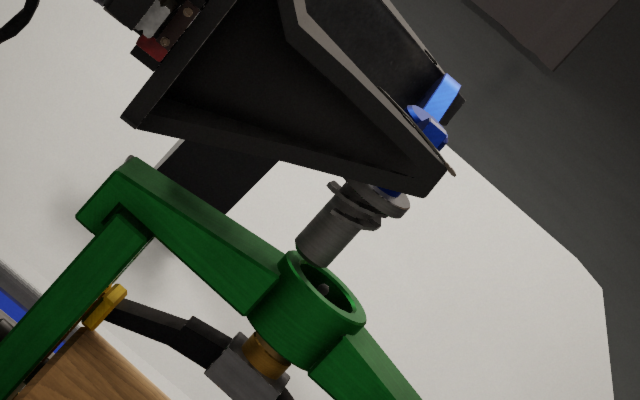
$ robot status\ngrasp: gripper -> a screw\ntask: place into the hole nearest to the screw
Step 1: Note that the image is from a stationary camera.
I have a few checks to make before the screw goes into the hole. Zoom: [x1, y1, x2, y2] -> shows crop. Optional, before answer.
[210, 160, 390, 340]
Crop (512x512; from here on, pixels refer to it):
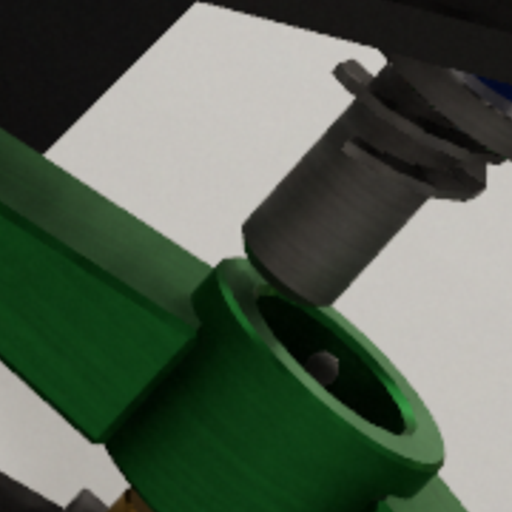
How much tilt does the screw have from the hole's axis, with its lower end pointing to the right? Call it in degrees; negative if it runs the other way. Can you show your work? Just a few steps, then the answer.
Lower end at (278, 274)
20 mm back along its center line: (409, 129)
If it were straight, that would be at (411, 129)
The difference has a component of 2.0 px to the left
At about 10.21 px/mm, that's 2.0 / 10.21 = 0.2 mm
Its top leans asin(0.2 / 20) = 1° that way, so its lower end points to the right
Final answer: +1
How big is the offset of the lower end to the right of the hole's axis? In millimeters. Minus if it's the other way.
-9.9
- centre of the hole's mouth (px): (335, 360)
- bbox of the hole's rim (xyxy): [257, 288, 411, 432]
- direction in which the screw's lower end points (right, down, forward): [-0.64, 0.71, 0.28]
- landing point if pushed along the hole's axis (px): (259, 294)
